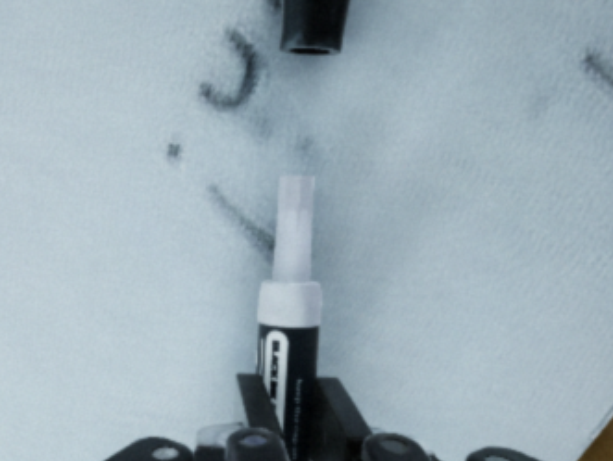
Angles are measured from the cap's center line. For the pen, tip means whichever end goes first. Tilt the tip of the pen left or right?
Right
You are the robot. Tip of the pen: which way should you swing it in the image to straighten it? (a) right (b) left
a
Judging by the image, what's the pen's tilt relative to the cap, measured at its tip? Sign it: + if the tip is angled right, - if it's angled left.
-4°
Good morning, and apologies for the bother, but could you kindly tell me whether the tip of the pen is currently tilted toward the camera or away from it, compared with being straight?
Away
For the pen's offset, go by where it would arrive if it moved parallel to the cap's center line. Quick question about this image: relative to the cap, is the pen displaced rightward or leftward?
It's displaced rightward.
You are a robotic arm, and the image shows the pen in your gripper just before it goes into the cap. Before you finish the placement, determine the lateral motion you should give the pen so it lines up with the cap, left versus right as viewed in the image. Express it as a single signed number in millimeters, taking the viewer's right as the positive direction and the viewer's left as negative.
-0.9 mm
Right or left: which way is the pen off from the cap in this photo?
It's off to the right.
